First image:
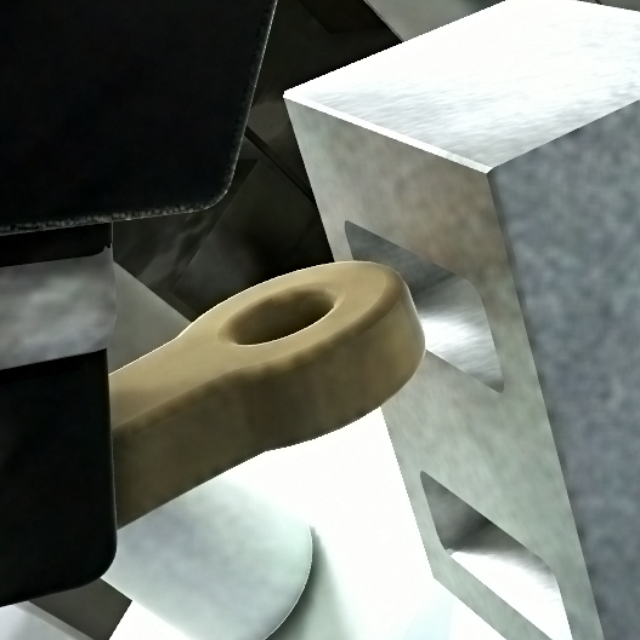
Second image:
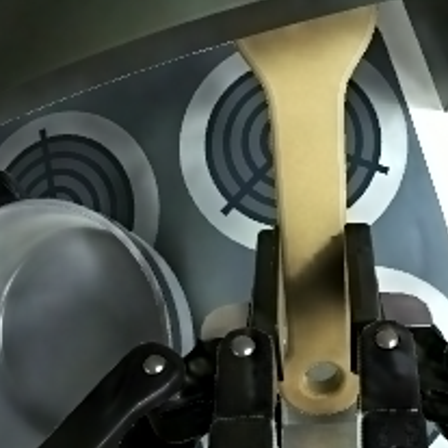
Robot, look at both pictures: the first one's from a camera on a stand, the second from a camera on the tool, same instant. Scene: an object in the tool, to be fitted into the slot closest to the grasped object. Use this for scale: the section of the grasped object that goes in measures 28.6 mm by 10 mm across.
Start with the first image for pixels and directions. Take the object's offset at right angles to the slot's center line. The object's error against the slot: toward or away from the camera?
Toward

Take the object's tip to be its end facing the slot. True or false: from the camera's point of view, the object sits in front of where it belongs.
True

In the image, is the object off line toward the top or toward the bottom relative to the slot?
Toward the top

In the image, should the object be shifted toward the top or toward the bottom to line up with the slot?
Toward the bottom

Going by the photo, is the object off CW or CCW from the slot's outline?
It's off 5° CCW.
